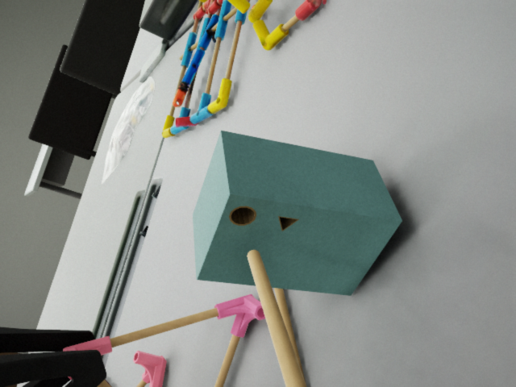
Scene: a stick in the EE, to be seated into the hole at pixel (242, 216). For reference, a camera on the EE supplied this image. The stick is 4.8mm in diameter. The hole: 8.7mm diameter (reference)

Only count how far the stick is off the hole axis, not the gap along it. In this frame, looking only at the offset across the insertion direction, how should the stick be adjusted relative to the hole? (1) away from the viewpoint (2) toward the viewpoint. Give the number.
2
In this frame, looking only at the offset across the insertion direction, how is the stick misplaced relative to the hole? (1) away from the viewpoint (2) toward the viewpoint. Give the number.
1
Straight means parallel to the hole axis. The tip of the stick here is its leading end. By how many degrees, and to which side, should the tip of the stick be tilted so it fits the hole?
4° to the right
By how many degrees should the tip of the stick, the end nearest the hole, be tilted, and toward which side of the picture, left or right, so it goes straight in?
4° to the right
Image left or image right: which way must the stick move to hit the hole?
Image left
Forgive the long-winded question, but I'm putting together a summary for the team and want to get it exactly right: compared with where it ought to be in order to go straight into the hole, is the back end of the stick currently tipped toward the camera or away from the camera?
Toward
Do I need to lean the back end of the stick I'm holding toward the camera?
No.
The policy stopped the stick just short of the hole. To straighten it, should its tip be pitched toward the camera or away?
Its tip should be pitched toward the camera.
